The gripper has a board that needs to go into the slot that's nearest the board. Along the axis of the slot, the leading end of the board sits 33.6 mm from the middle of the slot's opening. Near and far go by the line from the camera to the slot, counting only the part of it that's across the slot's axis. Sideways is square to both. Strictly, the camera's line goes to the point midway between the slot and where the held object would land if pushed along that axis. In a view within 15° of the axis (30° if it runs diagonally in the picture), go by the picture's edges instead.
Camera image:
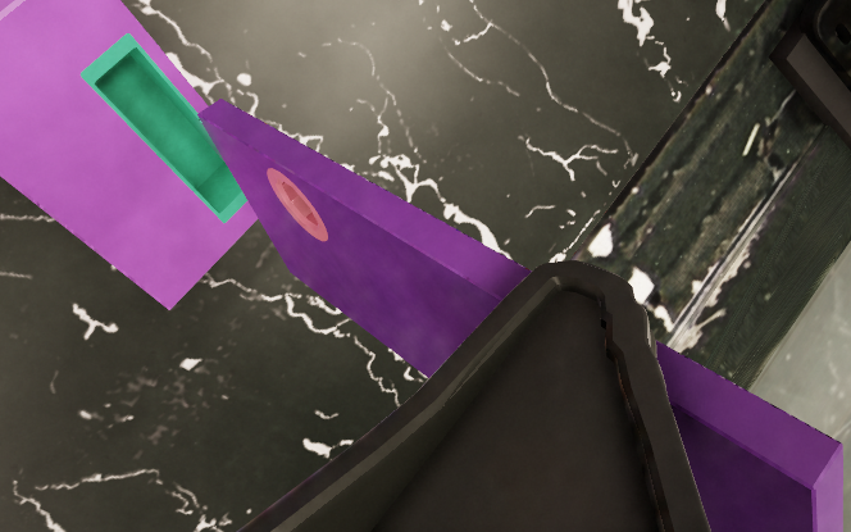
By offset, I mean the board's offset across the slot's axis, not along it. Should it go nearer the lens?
No

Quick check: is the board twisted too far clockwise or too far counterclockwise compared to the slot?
clockwise

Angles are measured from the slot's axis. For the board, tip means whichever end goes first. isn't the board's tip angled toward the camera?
no
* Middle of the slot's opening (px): (181, 137)
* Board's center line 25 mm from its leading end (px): (321, 233)
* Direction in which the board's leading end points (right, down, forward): [-0.69, -0.28, 0.67]
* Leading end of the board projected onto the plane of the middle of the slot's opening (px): (176, 133)
